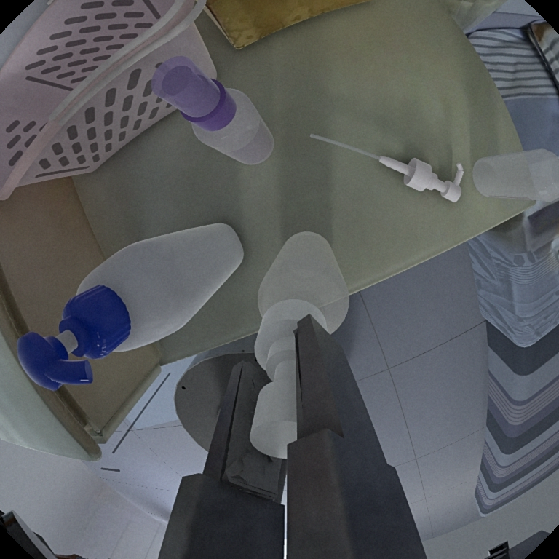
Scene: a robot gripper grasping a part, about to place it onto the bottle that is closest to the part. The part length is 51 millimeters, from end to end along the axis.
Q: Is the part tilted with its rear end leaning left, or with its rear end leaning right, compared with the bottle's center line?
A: right
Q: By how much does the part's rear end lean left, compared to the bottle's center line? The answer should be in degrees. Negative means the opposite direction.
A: -3
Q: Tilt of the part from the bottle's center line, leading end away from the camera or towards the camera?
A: towards
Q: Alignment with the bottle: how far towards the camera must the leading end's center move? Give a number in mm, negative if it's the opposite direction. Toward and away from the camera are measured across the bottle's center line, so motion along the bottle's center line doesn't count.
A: -1.9
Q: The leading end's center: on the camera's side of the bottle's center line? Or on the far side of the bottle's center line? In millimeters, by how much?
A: camera's side, 1.9 mm
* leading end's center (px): [293, 328]
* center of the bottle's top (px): [302, 313]
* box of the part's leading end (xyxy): [261, 298, 326, 354]
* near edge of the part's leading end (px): [297, 298]
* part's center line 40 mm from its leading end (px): [290, 411]
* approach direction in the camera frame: [0.12, -0.30, 0.95]
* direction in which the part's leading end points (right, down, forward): [0.07, -0.37, 0.93]
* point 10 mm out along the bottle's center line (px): [301, 323]
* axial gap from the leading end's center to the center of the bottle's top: 18.4 mm
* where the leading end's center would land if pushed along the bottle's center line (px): [296, 308]
